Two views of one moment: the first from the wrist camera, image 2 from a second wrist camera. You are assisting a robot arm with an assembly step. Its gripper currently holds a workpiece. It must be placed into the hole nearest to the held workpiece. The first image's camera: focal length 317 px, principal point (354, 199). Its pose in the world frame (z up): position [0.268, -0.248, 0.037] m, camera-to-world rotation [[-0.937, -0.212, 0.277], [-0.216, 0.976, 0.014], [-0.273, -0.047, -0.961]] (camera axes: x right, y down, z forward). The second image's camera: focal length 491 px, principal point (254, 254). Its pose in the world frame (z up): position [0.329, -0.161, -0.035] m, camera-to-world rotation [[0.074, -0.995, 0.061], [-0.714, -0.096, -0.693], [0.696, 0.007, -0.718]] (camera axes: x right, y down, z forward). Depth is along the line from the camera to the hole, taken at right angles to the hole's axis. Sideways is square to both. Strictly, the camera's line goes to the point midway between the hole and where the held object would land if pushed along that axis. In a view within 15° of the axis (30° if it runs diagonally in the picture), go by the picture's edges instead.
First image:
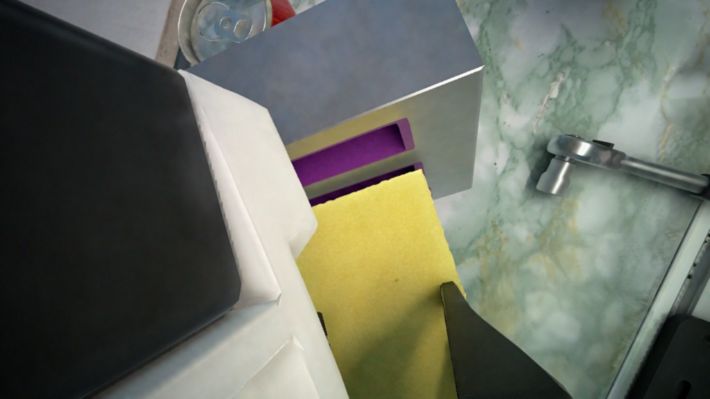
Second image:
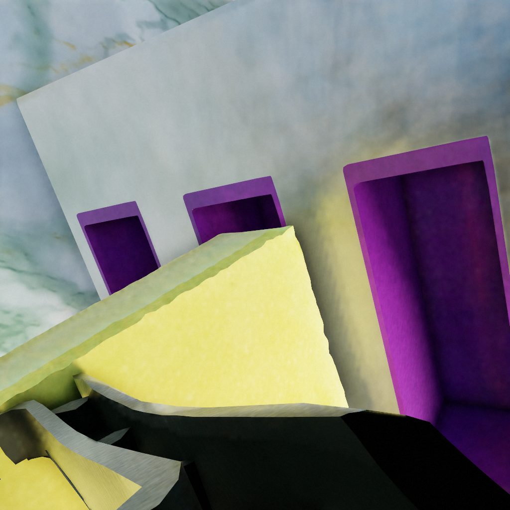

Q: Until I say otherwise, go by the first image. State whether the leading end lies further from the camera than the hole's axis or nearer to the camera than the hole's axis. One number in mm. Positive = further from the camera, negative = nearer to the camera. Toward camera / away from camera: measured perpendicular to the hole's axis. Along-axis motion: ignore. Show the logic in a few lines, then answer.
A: The first image: leading end at (352, 195), hole at (348, 195)
The second image: leading end at (303, 367), hole at (273, 341)
Let g be the gap along the axis, d the offset away from the first image's camera, and s the offset to the right in the first image
s ≈ 1.6 mm
In the first image it looks 0.5 mm out along the axis: 0.94 g + 0.34 d = 0.5
In the second image it looks 8.9 mm across the axis (right is positive): -0.83 d + 0.56 s = 8.9
Solving: g = 4.0 mm, d = -9.6 mm
=> -9.6
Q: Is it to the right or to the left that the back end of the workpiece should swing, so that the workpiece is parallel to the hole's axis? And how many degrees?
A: 3° left
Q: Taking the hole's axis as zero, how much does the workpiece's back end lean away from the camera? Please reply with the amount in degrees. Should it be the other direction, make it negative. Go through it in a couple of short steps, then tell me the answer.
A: If it were straight, the workpiece would be seen about 71° from end-on
It's seen about 82° from end-on
Its back end leans 82 - 71 = 11° further from the camera, so its leading end points nearer to the camera
=> +11
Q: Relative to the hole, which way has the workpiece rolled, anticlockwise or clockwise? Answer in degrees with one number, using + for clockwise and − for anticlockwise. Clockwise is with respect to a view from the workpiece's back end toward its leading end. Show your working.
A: Across its leading end, its midline runs from (289, 217) to (422, 171)
Matched to the hole, that would run from (288, 217) to (423, 171)
So it's rolled about 1° anticlockwise
=> -1
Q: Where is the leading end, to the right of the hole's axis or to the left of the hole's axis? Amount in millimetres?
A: 1.6 mm right
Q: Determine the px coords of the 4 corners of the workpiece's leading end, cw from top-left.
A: (278, 217), (421, 167), (424, 174), (298, 217)
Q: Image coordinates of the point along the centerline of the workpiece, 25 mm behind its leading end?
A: (367, 247)
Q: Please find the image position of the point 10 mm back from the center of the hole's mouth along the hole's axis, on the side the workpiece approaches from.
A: (353, 213)
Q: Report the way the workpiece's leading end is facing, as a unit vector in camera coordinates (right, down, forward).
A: [-0.29, -0.95, 0.13]
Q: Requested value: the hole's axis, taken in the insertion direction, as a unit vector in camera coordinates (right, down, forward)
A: [-0.22, -0.92, 0.32]
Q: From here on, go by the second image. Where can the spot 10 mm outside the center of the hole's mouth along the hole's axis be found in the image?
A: (252, 365)
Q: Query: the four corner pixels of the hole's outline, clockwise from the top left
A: (190, 207), (274, 193), (351, 465), (272, 450)
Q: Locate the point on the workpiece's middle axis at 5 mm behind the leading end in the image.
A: (290, 380)
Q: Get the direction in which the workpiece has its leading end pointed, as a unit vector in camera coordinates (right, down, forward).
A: [0.65, -0.42, 0.63]
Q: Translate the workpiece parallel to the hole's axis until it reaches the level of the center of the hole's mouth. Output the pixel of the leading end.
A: (311, 357)
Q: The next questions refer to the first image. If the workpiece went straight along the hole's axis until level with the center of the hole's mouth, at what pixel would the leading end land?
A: (350, 187)
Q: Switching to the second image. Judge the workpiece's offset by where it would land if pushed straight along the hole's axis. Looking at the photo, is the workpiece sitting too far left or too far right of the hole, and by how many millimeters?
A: Too far right, 9.1 mm
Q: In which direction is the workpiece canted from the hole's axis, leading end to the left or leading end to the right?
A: right
